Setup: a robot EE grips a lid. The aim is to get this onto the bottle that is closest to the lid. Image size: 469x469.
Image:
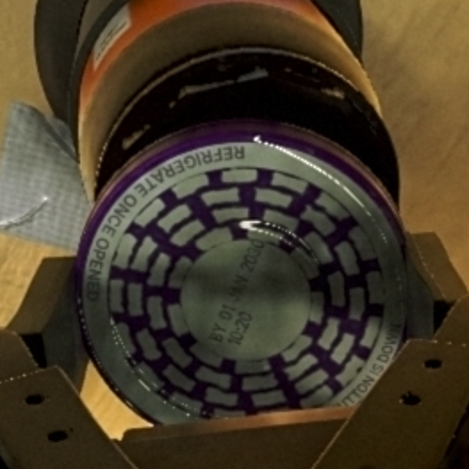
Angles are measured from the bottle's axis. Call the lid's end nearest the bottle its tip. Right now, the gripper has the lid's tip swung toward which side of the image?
Right

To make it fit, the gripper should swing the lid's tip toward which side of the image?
Left

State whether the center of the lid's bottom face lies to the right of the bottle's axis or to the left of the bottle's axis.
Left

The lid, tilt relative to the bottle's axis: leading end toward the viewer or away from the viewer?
Away

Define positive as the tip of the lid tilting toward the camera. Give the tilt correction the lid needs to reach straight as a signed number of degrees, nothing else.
10

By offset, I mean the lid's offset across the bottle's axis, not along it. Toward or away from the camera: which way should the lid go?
Toward the camera

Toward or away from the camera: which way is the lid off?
Away from the camera
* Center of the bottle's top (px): (257, 224)
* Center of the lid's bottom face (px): (245, 287)
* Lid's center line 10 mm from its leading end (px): (246, 306)
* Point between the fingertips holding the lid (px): (245, 277)
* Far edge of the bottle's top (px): (291, 343)
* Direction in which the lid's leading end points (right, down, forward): [-0.04, -0.40, 0.92]
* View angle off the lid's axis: 21°
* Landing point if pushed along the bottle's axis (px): (240, 269)
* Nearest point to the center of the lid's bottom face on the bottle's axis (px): (262, 241)
